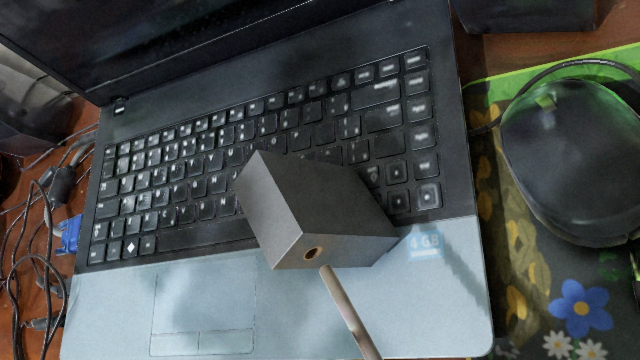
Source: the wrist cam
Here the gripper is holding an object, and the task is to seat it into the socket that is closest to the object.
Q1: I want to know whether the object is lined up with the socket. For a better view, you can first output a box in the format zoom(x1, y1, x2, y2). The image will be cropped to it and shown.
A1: zoom(270, 230, 370, 330)
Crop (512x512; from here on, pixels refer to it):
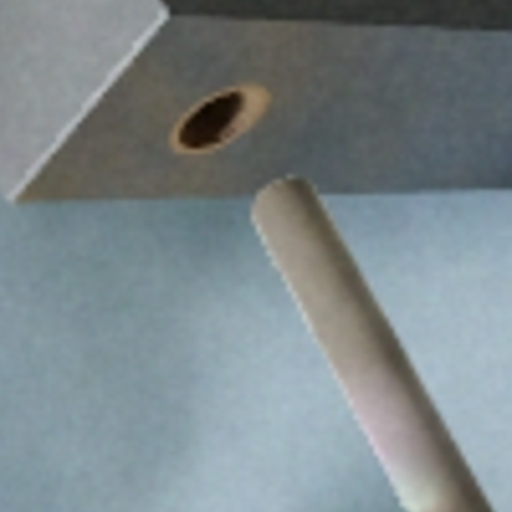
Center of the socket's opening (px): (219, 119)
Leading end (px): (277, 191)
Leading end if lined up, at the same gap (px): (273, 216)
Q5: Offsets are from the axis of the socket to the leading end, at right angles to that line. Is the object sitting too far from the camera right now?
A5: No
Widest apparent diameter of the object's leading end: 71 px
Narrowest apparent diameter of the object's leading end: 30 px
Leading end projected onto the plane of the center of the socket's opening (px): (223, 94)
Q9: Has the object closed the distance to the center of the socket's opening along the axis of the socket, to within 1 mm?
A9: No
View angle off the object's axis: 65°
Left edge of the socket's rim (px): (179, 142)
